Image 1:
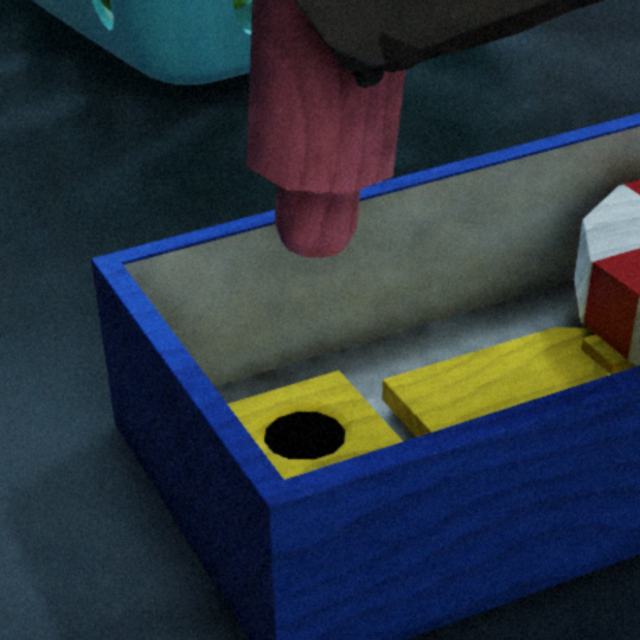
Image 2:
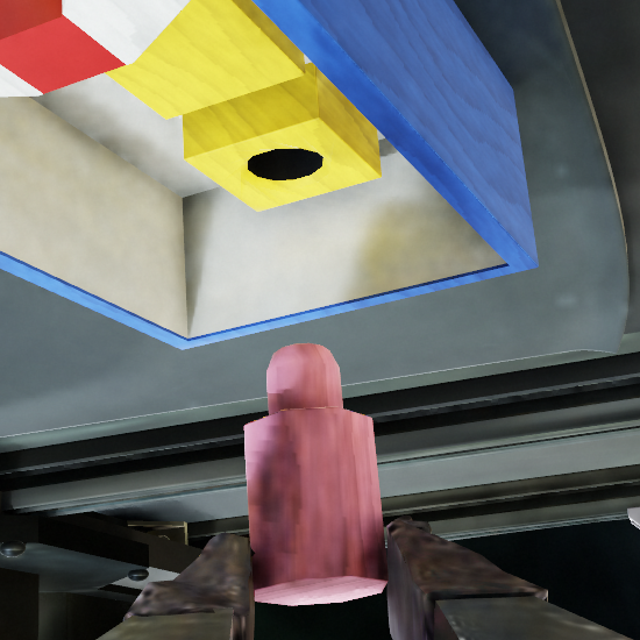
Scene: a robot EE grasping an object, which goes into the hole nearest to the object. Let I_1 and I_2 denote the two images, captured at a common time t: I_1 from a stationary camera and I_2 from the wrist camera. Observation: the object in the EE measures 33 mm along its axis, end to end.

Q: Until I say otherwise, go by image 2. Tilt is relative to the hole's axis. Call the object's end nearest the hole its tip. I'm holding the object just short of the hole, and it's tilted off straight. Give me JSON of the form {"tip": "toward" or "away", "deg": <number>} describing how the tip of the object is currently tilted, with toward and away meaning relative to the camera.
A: {"tip": "away", "deg": 5}

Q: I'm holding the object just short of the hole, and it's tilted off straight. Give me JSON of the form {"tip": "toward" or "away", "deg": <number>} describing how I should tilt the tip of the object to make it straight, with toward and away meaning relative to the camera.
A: {"tip": "toward", "deg": 5}

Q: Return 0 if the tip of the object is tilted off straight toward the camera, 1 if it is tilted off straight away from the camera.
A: 1

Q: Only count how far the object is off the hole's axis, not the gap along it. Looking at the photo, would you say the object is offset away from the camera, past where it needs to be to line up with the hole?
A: No

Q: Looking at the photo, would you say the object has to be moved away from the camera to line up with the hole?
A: Yes

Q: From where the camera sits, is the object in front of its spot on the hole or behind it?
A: in front
